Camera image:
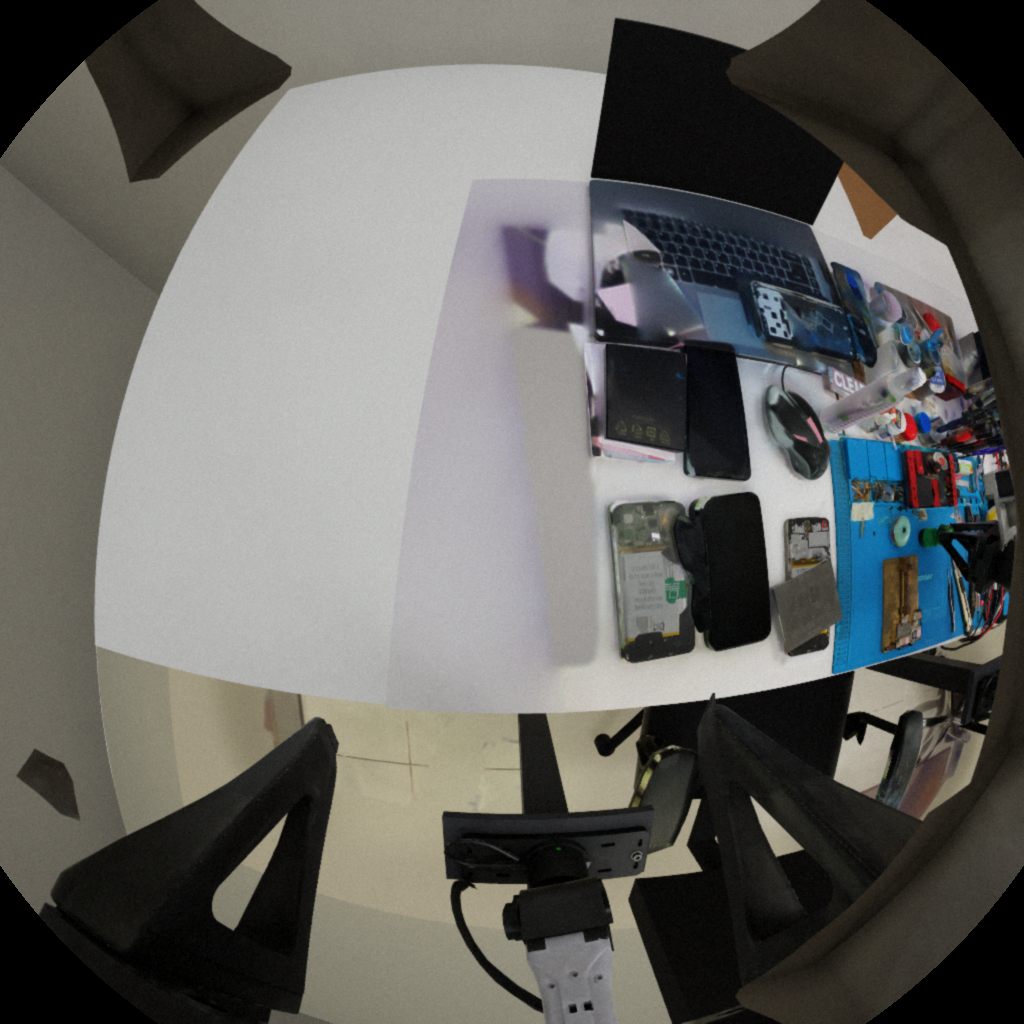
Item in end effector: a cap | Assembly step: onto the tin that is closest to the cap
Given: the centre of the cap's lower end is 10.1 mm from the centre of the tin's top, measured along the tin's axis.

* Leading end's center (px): (940, 534)
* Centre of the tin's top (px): (934, 537)
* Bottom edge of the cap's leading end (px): (939, 545)
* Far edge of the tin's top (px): (939, 536)
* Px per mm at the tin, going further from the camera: 0.3
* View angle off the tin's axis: 56°
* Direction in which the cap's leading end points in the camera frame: [-0.07, -0.16, 0.98]
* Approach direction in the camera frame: [0.00, 0.10, 0.99]
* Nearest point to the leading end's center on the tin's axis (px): (939, 536)
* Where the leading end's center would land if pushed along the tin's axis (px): (935, 535)

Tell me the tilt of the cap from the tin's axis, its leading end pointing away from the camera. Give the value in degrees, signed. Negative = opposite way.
-4

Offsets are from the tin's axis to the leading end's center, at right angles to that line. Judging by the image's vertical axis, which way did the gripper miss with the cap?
Up

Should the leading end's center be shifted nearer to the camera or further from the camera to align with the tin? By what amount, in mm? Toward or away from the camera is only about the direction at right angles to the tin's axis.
Can't tell exactly from this view: probably between 10 mm nearer and 3 mm further. I'd look again from closer, or from another side.

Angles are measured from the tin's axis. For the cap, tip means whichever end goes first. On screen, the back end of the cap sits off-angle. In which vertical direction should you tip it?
Up
